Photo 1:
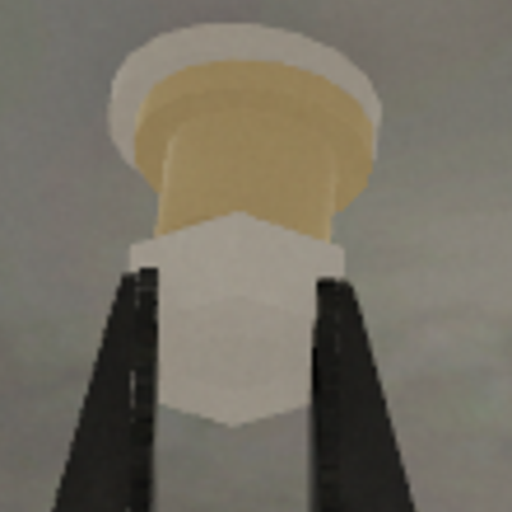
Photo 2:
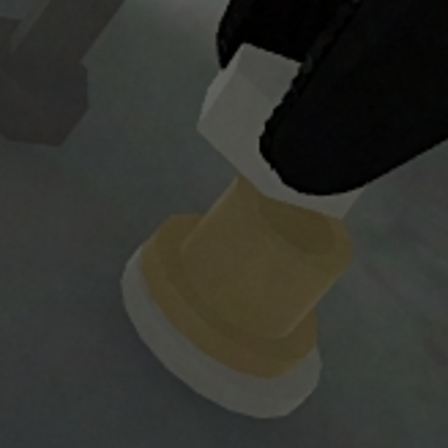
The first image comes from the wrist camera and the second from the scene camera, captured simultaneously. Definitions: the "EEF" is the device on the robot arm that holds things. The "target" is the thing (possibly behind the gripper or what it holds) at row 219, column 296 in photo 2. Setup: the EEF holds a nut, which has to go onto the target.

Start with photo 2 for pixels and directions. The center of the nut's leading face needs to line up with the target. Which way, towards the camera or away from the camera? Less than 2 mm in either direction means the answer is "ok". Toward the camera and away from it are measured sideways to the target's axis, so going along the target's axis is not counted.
Away

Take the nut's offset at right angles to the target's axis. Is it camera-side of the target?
Yes.

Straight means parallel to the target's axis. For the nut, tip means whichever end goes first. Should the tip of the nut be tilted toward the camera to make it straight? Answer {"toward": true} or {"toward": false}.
{"toward": false}

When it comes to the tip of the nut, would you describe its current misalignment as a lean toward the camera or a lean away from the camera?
Toward

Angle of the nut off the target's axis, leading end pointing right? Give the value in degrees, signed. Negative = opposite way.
+5

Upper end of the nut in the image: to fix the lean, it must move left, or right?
right
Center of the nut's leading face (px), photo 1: (236, 281)
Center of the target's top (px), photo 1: (240, 263)
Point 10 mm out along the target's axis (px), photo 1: (221, 423)
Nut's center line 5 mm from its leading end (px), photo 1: (235, 362)
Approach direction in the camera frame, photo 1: [0.08, -0.77, 0.64]
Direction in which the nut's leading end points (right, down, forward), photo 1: [-0.01, -0.76, 0.65]
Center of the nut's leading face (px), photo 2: (274, 154)
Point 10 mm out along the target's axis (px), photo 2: (383, 117)
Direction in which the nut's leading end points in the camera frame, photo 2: [-0.55, 0.67, 0.50]
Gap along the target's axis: 4 mm
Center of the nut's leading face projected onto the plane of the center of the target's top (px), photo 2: (237, 198)
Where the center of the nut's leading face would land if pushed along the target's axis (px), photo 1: (243, 212)

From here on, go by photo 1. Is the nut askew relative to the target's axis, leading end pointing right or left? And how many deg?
Left, 5°

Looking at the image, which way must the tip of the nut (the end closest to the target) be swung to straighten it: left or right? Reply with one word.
right
